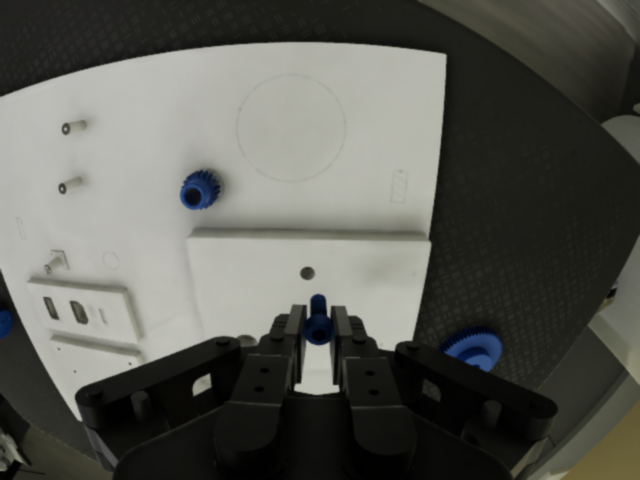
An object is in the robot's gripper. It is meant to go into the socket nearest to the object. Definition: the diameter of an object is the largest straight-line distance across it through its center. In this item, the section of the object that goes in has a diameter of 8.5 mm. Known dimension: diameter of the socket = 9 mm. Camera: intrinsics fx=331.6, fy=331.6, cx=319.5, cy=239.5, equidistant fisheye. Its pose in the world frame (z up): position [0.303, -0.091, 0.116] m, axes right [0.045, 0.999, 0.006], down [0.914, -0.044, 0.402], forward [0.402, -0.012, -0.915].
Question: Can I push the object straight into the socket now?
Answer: Not yet. Shift the object 6.3 mm left and 2.5 mm farther from the camera. Then guide it straight in.
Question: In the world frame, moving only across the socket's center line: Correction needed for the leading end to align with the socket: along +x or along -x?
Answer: +x
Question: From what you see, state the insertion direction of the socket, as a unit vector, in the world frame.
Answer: [0.00, 0.00, -1.00]
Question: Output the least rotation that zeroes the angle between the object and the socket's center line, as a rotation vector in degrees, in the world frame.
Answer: [1, 0, 0]
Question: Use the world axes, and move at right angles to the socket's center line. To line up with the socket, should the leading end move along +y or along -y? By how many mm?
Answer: 6.5 mm -y
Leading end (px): (318, 299)
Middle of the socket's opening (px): (307, 273)
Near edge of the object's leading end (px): (318, 293)
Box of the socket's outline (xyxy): [300, 267, 314, 280]
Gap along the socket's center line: 32.0 mm
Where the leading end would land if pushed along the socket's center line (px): (318, 270)
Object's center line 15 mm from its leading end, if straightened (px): (318, 317)
